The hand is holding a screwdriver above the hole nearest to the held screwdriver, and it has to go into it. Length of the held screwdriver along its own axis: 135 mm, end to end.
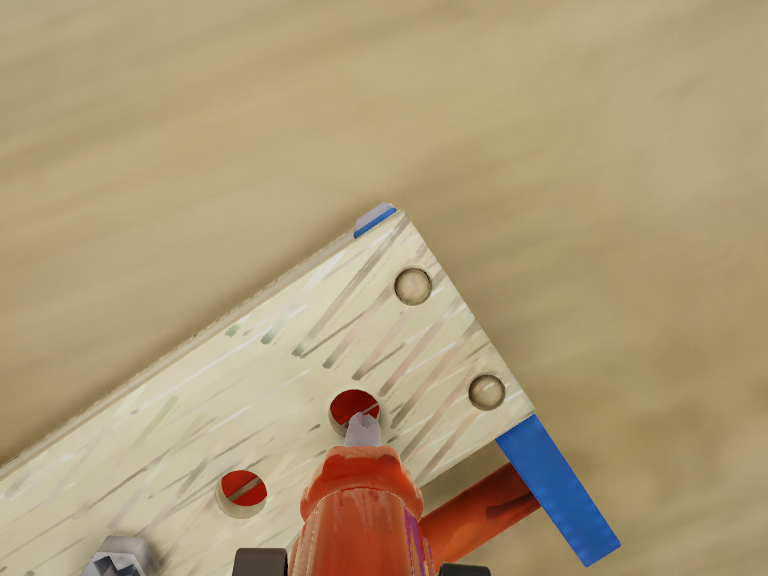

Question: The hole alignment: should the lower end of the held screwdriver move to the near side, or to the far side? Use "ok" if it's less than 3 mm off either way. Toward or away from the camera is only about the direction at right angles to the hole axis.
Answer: ok
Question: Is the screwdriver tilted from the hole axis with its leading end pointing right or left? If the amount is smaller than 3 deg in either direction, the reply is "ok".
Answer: ok
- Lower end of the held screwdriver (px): [362, 419]
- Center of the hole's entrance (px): [354, 414]
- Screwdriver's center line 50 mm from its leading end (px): [362, 486]
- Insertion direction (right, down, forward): [-0.03, -0.13, 0.99]
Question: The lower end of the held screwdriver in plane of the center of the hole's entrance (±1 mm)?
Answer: Yes
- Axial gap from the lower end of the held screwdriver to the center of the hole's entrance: 0.0001 m
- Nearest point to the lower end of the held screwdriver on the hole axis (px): [354, 414]
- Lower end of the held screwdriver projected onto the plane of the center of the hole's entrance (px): [362, 419]
